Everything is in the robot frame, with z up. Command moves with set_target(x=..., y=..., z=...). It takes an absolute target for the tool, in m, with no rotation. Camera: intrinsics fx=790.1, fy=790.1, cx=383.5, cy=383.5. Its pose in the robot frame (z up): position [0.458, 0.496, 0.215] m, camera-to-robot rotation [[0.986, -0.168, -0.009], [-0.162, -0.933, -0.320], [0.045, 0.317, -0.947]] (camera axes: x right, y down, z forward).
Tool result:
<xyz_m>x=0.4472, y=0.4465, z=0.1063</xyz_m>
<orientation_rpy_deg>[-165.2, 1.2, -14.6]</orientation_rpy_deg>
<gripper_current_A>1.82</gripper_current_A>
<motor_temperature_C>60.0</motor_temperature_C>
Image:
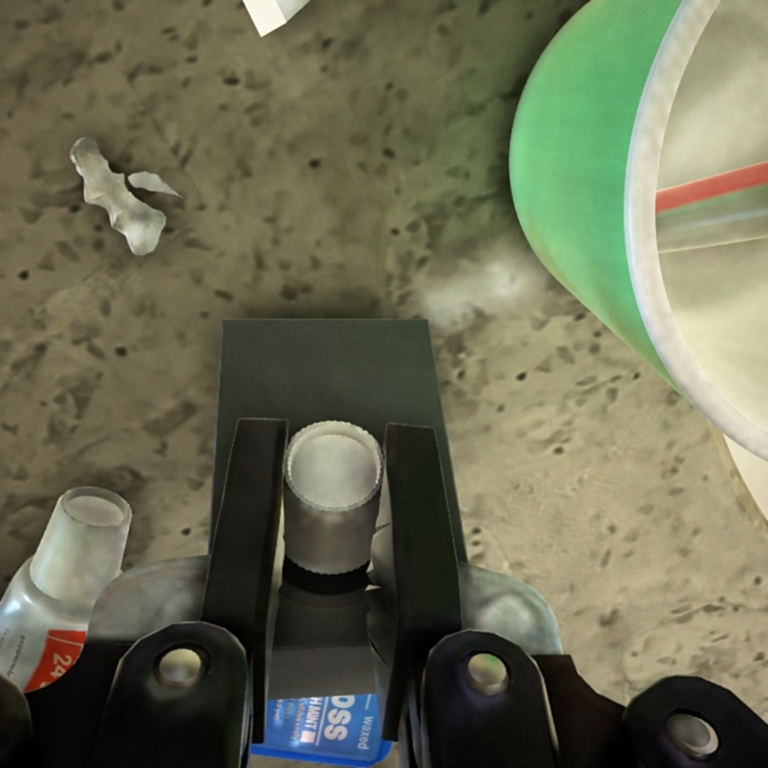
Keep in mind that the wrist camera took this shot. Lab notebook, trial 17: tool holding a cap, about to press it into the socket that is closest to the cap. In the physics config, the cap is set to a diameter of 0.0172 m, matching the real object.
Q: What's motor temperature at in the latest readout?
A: 60.0 C
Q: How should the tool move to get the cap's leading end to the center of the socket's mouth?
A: set_target(x=0.4464, y=0.4438, z=0.1049)
